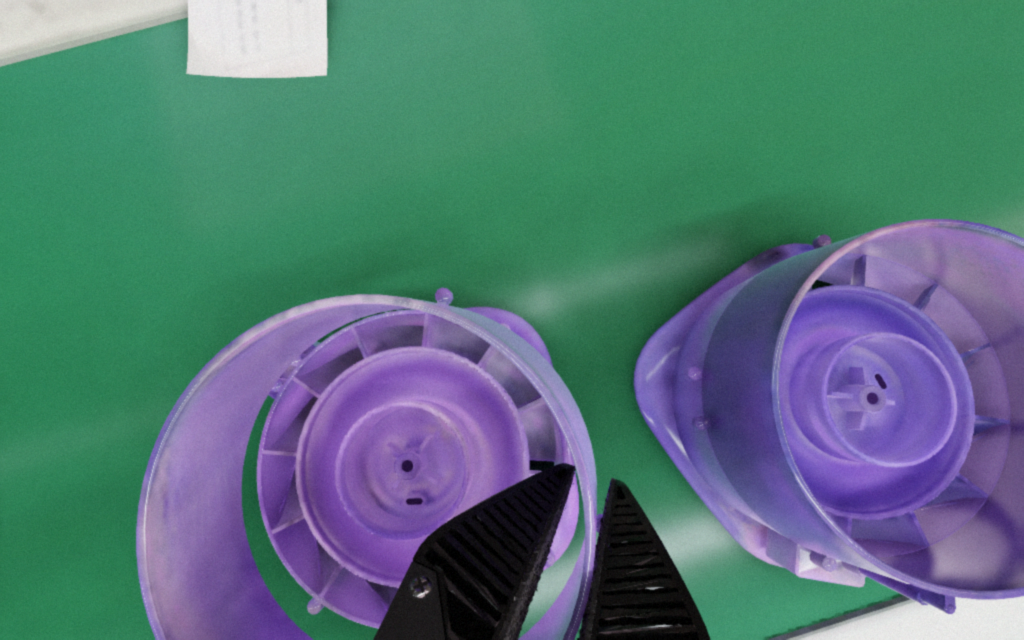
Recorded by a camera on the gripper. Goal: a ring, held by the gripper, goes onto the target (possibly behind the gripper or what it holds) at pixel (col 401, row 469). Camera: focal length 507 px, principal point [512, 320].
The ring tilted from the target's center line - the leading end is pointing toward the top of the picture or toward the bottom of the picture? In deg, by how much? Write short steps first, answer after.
Leading end at [411, 484]
30 mm back along its center line: [383, 507]
If it were straight, that would be at [389, 502]
The difference has a component of 5.4 px toward the bottom of the picture
At about 3.65 px/mm, that's 5.4 / 3.65 = 1.5 mm
Its rear end leans asin(1.5 / 30) = 3° that way, so its leading end points toward the top of the picture
Answer: up, 3°

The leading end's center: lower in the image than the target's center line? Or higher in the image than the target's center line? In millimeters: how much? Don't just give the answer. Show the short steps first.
Leading end at [411, 484], target at [401, 469]
Gap along the axis ≈ 11.7 mm
Pushed straight on, it lands at [418, 478]
Its miss has a component of 9.4 px toward the bottom of the picture
Scale that way ≈ 2.81 px/mm
Offset = 9.4 / 2.81 = 3.3 mm
Answer: lower, 3.3 mm

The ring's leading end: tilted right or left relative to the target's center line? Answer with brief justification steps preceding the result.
Leading end at [411, 484]
30 mm back along its center line: [383, 507]
If it were straight, that would be at [389, 502]
The difference has a component of 6.8 px left
At about 3.48 px/mm, that's 6.8 / 3.48 = 2.0 mm
Its rear end leans asin(2.0 / 30) = 4° that way, so its leading end points right
Answer: right

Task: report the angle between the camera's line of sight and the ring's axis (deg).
19°

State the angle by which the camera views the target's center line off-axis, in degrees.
15°

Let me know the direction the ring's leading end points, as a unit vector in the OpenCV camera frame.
[0.07, 0.10, 0.99]
